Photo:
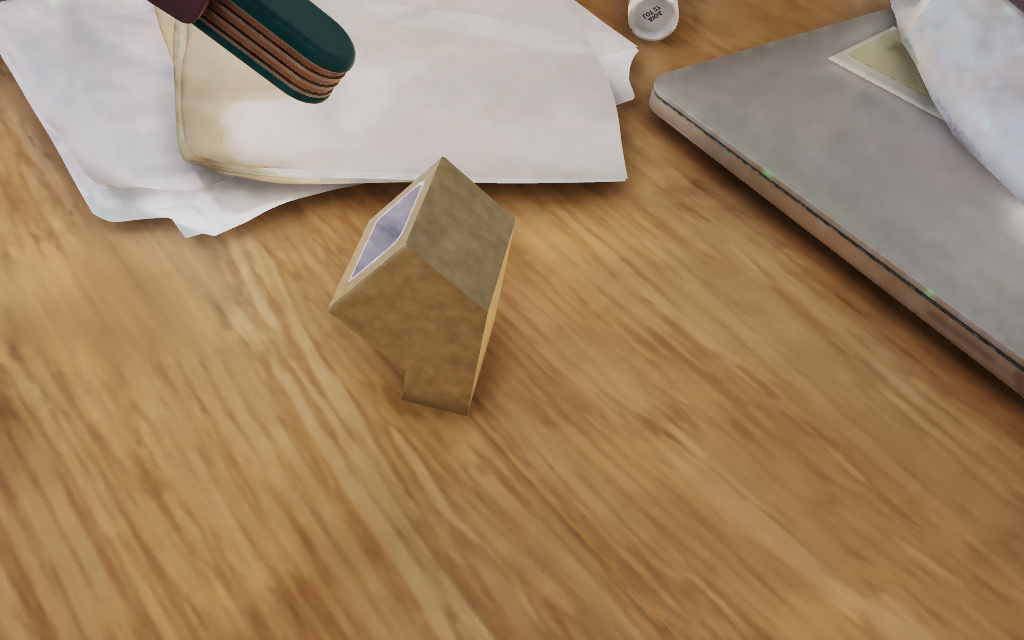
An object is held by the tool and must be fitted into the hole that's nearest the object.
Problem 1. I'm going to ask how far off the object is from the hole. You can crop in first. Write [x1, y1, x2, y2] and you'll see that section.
[250, 0, 690, 440]
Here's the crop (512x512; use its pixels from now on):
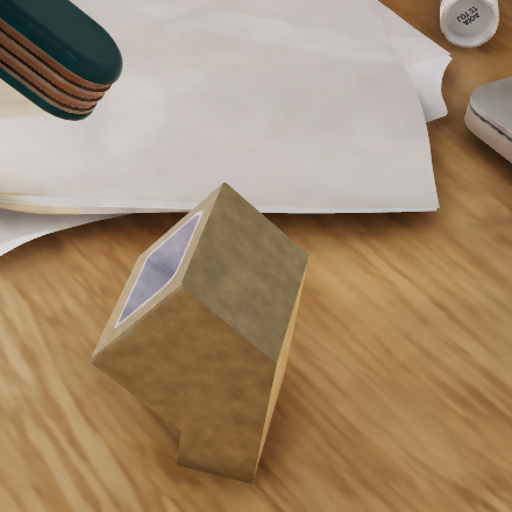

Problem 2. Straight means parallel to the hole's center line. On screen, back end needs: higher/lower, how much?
Higher, 3.4°

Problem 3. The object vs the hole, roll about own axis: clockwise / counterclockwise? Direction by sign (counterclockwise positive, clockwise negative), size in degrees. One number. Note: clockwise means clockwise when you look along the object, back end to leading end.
5.3

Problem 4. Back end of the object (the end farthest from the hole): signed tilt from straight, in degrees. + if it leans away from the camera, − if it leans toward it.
2.5°

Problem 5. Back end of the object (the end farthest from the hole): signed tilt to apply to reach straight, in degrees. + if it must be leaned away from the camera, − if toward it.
-2.5°
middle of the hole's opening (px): [160, 266]
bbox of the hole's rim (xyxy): [116, 209, 202, 325]
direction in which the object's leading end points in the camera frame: [0.77, 0.56, 0.32]

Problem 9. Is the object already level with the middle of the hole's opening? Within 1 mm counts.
no
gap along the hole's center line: 31.9 mm
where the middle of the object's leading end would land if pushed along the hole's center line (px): [219, 190]
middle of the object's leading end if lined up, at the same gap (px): [44, 171]
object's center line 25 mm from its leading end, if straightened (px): [11, 10]
